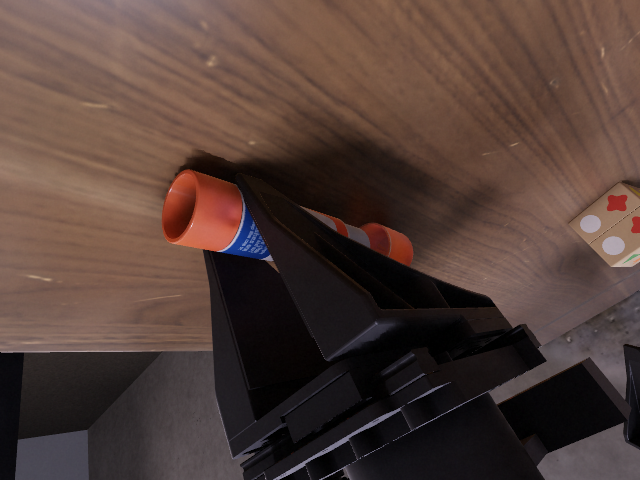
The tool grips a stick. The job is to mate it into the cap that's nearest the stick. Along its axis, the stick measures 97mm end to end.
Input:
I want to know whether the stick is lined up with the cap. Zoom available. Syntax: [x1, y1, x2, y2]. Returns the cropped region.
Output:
[210, 150, 430, 370]
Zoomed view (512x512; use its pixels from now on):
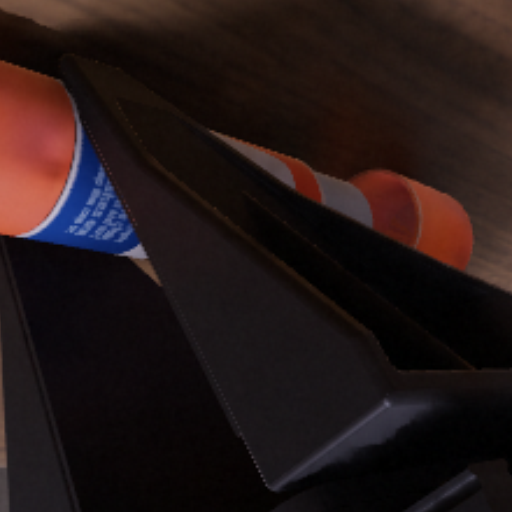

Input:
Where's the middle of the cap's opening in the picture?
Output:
(369, 225)

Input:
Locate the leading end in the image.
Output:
(330, 232)

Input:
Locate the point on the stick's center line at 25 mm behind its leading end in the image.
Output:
(254, 213)

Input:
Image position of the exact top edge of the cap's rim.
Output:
(385, 173)

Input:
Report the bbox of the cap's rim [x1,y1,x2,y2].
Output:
[326, 173, 415, 279]

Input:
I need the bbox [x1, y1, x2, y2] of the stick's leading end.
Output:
[290, 180, 373, 284]

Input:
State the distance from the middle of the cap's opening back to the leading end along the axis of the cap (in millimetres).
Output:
9.9

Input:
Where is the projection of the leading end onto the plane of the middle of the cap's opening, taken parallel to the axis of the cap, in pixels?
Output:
(356, 240)

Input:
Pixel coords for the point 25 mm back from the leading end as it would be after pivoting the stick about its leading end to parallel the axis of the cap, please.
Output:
(255, 210)

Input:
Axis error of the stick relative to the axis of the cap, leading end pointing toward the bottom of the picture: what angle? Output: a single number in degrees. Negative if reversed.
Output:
-1

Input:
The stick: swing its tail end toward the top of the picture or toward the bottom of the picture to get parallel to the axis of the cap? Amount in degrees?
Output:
1 degree up

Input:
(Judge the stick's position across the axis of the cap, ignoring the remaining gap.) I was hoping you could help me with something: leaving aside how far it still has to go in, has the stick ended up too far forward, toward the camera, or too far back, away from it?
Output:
back

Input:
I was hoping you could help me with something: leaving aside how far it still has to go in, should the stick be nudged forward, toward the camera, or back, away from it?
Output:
forward

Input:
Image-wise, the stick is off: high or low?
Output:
Low
